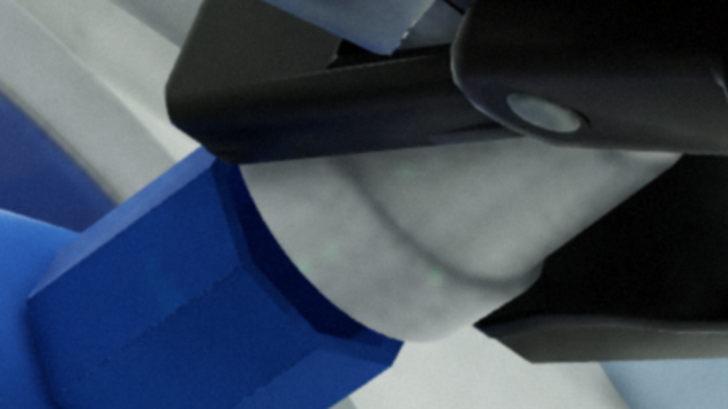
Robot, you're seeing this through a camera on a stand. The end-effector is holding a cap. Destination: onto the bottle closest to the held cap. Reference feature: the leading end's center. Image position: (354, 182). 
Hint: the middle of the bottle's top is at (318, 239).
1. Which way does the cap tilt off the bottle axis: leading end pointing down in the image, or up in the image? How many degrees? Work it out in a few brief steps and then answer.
Leading end at (354, 182)
10 mm back along its center line: (458, 114)
If it were straight, that would be at (457, 109)
The difference has a component of 4.2 px down in the image
At about 14.63 px/mm, that's 4.2 / 14.63 = 0.3 mm
Its rear end leans asin(0.3 / 10) = 2° that way, so its leading end points up in the image
Answer: Up, 2°

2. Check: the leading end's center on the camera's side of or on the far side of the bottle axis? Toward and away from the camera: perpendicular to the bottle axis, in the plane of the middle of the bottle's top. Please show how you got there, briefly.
Leading end at (354, 182), bottle at (318, 239)
Gap along the axis ≈ 2.7 mm
Pushed straight on, it lands at (327, 201)
Its miss has a component of 29.1 px away from the camera
Scale that way ≈ 7.46 px/mm
Offset = 29.1 / 7.46 = 3.9 mm
Answer: Far side

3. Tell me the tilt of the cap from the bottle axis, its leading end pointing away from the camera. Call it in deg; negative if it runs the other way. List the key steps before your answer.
If it were straight, the cap would be seen about 59° from end-on
It's seen about 58° from end-on
Its rear end leans 59 - 58 = 1° towards the camera, so its leading end points away from the camera
Answer: 1

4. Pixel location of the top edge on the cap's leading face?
(253, 30)

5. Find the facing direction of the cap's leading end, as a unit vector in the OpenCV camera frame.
[-0.72, 0.47, 0.52]

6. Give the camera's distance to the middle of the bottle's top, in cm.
31.0 cm

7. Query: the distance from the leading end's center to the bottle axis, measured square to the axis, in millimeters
4.3 mm
